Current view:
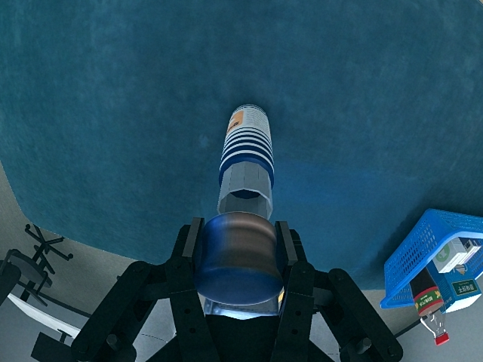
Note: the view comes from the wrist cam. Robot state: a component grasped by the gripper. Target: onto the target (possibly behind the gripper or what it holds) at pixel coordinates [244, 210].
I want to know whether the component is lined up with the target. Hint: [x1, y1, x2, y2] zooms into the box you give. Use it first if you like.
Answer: [160, 140, 320, 300]
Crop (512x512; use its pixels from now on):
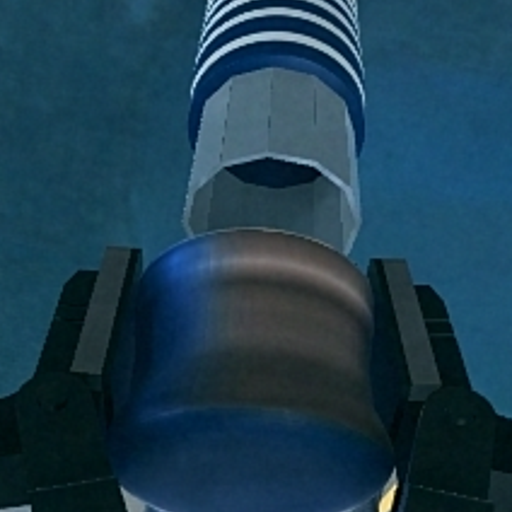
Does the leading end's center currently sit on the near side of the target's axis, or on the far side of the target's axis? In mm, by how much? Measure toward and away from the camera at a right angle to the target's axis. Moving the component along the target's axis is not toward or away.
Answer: Near side, 2.5 mm
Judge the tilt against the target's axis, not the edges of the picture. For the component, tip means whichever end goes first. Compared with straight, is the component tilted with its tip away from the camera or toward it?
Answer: It's tilted with its tip toward the camera.
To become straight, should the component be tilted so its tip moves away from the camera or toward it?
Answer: It should be tilted so its tip moves away from the camera.
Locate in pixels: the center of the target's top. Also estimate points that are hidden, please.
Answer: (271, 223)
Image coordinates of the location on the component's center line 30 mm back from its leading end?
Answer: (248, 443)
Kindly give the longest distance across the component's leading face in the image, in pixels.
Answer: 236 px
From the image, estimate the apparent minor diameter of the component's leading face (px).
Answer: 143 px
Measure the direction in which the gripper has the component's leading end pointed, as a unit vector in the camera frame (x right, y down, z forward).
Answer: [0.03, -0.64, 0.77]
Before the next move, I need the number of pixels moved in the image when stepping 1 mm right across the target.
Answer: 4.4
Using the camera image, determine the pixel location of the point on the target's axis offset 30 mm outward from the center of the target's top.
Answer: (266, 325)
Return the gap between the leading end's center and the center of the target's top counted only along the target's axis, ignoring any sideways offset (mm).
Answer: 27.7 mm
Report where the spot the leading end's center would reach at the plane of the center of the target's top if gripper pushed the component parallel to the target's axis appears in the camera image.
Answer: (261, 214)
